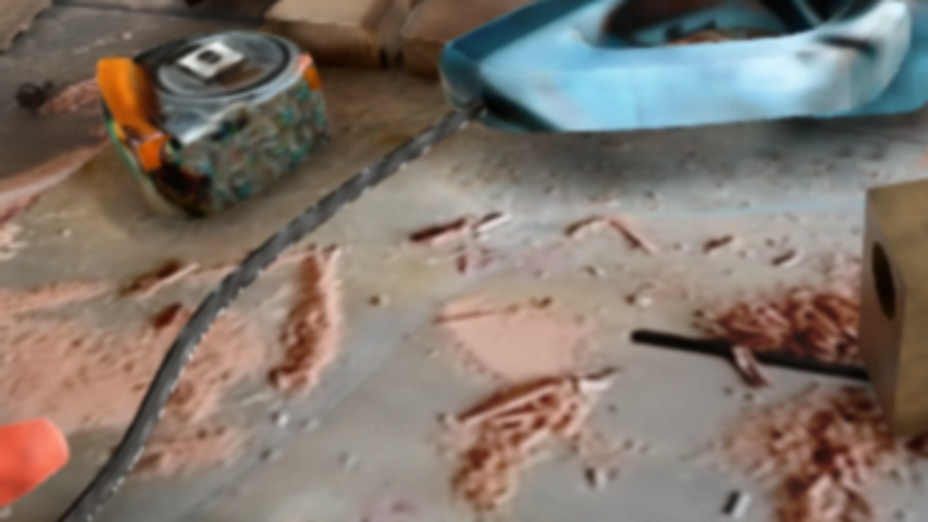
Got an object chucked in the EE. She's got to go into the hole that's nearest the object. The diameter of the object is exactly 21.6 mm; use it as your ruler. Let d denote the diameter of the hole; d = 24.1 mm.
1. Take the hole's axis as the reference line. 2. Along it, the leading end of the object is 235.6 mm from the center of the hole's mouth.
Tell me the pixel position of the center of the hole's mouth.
[883, 281]
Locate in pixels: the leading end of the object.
[51, 441]
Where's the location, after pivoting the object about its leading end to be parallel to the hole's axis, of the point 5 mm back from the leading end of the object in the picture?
[31, 444]
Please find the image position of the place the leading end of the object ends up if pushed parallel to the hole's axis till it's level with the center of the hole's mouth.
[883, 283]
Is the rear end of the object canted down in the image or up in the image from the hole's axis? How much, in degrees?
14° down
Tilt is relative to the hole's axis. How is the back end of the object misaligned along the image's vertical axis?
Tilted down
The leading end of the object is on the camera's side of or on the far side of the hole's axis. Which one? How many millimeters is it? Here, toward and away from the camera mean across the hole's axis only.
Hard to tell from this view: somewhere between 9.0 mm to the camera's side and 5.0 mm to the far side. A closer look or another angle would help.
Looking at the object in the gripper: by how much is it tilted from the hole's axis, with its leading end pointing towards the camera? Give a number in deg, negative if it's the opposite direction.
+6
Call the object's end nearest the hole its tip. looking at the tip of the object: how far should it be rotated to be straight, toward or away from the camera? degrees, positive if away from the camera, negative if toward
+6°
